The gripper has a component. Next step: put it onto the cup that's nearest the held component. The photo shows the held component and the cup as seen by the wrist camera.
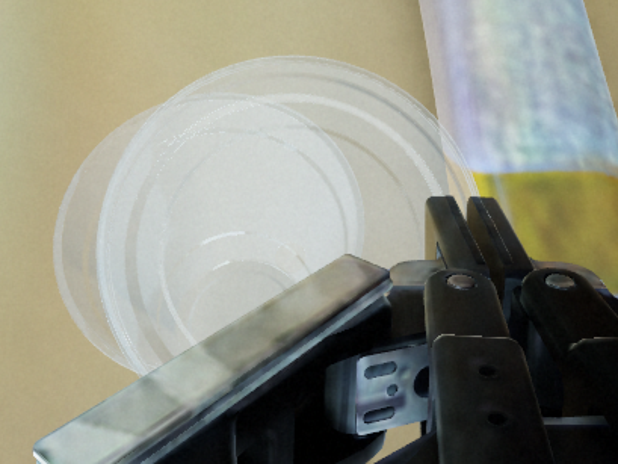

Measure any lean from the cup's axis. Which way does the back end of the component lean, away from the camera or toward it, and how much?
Toward the camera, 33 degrees.
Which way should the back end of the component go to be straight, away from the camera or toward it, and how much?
Away from the camera, 33 degrees.
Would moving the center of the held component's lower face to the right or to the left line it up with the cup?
Left
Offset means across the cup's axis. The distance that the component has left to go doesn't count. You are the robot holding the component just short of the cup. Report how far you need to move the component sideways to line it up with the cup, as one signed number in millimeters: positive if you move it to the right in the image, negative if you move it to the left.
-19.5 mm
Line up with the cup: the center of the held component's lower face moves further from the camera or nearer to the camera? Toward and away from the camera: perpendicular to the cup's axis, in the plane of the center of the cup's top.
Further
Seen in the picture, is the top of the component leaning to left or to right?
left
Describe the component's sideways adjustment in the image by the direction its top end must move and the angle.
Right, 9°
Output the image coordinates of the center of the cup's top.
(210, 220)
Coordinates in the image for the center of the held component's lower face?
(292, 250)
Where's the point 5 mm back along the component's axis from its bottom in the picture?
(291, 255)
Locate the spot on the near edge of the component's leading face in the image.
(352, 433)
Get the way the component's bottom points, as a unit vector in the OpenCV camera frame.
[0.00, -0.02, 1.00]
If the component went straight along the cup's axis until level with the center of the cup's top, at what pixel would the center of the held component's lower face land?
(295, 288)
